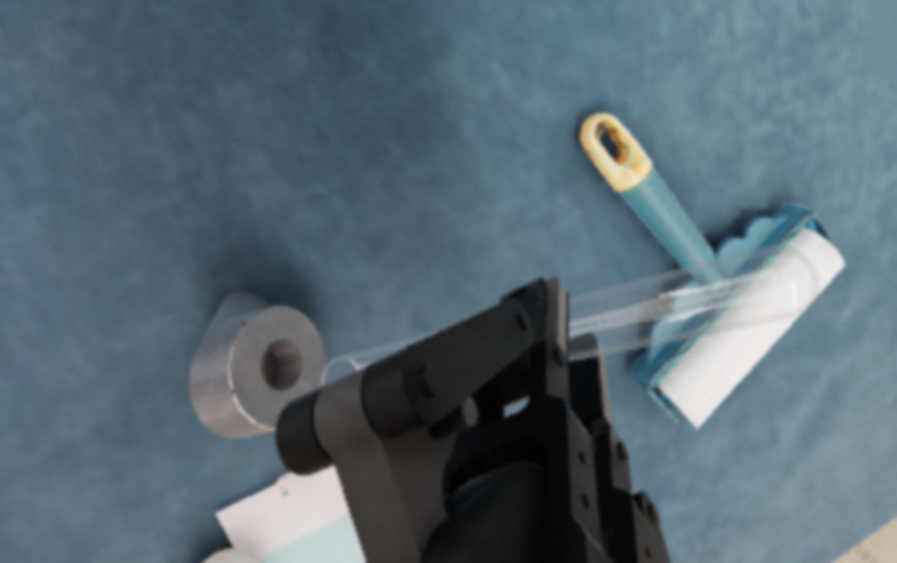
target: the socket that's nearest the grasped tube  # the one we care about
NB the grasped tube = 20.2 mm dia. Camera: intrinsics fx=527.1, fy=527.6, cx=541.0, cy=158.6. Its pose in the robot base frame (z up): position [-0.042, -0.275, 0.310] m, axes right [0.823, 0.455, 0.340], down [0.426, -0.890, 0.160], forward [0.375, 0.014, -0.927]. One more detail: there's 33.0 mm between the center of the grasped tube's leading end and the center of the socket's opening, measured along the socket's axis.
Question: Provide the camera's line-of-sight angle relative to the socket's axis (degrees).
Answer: 42.8

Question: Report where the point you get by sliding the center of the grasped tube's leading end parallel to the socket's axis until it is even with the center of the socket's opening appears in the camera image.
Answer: [284, 395]

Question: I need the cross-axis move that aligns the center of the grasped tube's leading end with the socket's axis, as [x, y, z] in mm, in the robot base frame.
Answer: [-6.3, 9.8, -7.0]

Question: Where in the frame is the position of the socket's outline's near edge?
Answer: [261, 369]

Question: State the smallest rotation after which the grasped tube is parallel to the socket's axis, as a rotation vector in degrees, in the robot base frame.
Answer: [-6, 7, -4]

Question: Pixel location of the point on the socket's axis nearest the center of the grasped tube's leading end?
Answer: [337, 348]

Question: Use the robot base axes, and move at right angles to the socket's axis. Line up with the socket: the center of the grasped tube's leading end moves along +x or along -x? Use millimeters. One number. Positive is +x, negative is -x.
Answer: -6.3

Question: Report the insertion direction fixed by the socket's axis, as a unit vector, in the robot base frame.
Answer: [-0.49, -0.69, -0.53]

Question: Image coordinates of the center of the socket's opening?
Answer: [282, 364]

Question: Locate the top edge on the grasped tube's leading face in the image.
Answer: [337, 357]

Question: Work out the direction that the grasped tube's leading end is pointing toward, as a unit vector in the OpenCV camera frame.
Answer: [-0.82, 0.34, 0.46]

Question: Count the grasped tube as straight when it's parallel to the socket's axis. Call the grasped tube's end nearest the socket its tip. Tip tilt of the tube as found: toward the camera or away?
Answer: As found, the tip is tilted 10.1° away from the camera.

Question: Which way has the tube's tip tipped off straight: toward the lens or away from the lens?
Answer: Away from the lens, by 10.1°.

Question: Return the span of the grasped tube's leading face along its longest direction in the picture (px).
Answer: 49

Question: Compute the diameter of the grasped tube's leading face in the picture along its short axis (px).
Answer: 39

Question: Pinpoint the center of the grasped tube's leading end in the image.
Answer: [341, 380]

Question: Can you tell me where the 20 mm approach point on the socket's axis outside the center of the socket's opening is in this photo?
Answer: [315, 354]
